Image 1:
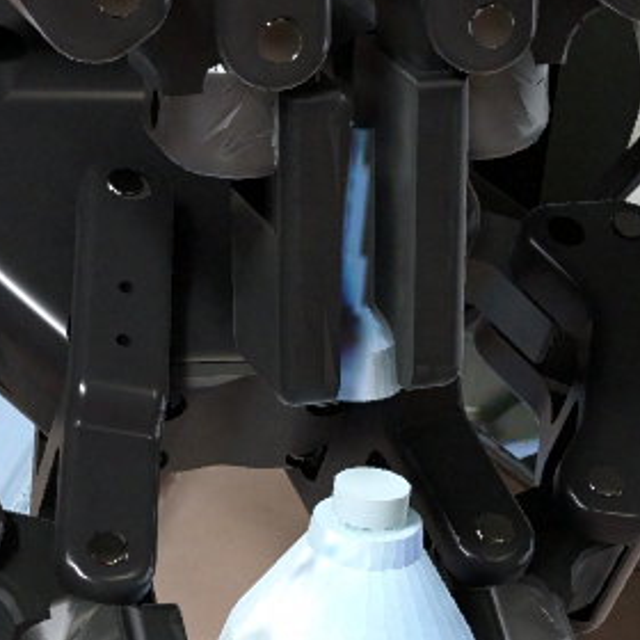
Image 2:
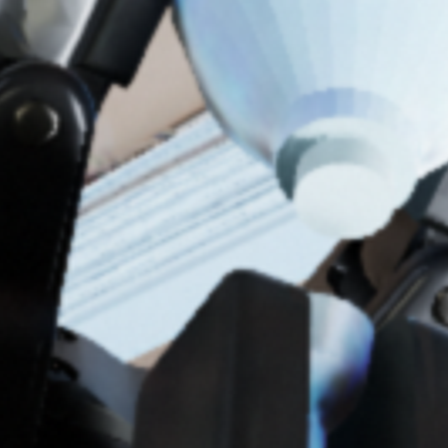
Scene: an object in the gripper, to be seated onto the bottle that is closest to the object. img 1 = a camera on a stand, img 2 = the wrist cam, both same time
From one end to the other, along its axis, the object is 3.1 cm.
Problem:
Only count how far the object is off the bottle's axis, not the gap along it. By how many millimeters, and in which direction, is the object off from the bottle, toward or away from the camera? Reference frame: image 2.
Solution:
8 mm away from the camera

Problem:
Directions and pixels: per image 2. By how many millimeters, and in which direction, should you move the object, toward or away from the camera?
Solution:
8 mm toward the camera

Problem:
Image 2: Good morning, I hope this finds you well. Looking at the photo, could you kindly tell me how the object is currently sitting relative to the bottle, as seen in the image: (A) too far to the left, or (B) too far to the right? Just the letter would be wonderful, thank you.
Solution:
A

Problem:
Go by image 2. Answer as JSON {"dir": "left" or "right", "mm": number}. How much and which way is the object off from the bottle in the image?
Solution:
{"dir": "left", "mm": 3}

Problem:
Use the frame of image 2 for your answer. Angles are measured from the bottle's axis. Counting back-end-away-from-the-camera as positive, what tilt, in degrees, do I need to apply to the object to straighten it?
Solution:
-4 degrees

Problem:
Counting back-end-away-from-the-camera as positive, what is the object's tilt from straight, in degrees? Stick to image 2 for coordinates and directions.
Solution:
4 degrees

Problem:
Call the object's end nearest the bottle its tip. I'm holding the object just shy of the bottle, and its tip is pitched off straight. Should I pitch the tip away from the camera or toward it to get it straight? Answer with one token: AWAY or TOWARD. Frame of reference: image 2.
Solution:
AWAY
